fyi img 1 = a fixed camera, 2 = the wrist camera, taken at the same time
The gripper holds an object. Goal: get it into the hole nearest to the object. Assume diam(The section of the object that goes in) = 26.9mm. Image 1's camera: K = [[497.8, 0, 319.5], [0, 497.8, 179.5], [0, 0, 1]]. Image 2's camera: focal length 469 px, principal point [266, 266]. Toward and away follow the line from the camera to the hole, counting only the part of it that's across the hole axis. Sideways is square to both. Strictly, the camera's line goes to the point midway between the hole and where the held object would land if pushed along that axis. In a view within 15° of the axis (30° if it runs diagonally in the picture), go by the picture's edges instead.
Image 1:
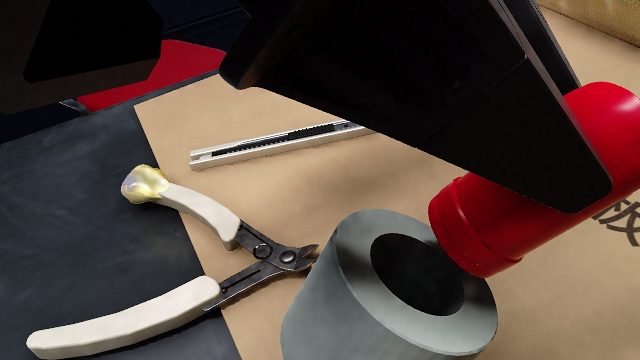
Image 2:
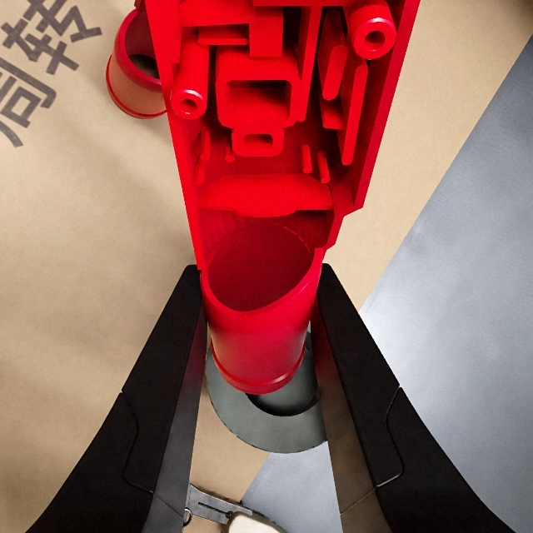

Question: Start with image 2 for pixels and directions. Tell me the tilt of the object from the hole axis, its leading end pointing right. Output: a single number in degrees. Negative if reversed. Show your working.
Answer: Leading end at [258, 352]
50 mm back along its center line: [259, 262]
If it were straight, that would be at [256, 321]
The difference has a component of 1.9 px right
At about 4.89 px/mm, that's 1.9 / 4.89 = 0.4 mm
Its back end leans asin(0.4 / 50) = 0° that way
So: 0

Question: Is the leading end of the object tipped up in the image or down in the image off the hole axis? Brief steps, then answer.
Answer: Leading end at [258, 352]
50 mm back along its center line: [259, 262]
If it were straight, that would be at [256, 321]
The difference has a component of 61.1 px up in the image
At about 4.74 px/mm, that's 61.1 / 4.74 = 12.9 mm
Its back end leans asin(12.9 / 50) = 15° that way, so its leading end points down in the image
So: Down

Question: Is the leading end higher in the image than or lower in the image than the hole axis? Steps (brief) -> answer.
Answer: Leading end at [258, 352], hole at [284, 369]
Gap along the axis ≈ 12.4 mm
Pushed straight in, it lands at [258, 356]
Its miss has a component of 12.1 px up in the image
Scale that way ≈ 3.13 px/mm
Offset = 12.1 / 3.13 = 3.9 mm
So: Higher

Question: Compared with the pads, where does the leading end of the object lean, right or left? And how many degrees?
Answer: 0 degrees
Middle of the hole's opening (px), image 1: [417, 271]
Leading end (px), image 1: [461, 236]
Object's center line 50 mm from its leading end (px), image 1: [632, 119]
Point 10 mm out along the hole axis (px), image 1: [436, 247]
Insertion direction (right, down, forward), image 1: [-0.40, 0.75, 0.53]
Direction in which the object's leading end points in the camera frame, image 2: [-0.02, 0.53, 0.85]
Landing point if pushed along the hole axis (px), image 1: [437, 266]
